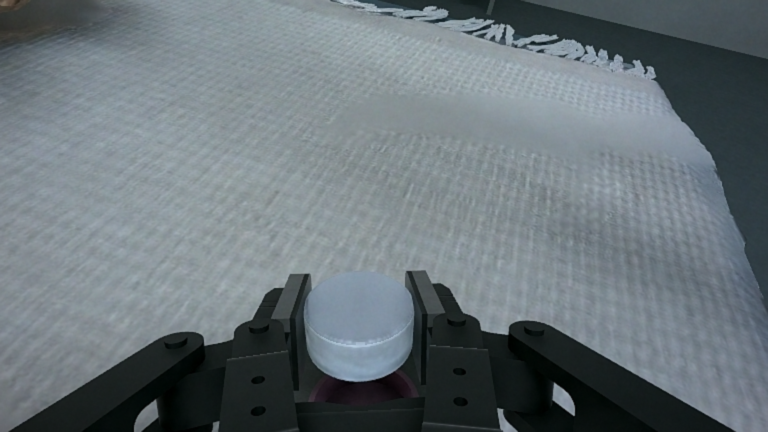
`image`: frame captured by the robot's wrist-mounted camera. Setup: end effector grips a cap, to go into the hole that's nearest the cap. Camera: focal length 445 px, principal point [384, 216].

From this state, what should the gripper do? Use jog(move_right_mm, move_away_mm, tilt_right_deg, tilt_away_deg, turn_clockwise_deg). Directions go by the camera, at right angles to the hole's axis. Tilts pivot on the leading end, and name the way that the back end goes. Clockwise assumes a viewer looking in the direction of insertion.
jog(0.0, -2.6, -2, 1, 0)
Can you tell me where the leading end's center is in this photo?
[360, 341]
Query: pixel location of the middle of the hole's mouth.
[363, 403]
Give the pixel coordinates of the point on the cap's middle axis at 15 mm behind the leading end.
[359, 306]
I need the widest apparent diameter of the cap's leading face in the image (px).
105 px
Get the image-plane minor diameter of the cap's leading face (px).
78 px
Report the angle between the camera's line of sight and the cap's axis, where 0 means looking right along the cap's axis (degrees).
44.2°
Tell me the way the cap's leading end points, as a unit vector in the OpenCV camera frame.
[-0.01, 0.87, 0.50]
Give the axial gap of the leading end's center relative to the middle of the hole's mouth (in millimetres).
27.3 mm
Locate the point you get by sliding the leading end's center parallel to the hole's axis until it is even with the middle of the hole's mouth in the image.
[363, 397]
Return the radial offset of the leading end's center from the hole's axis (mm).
2.6 mm
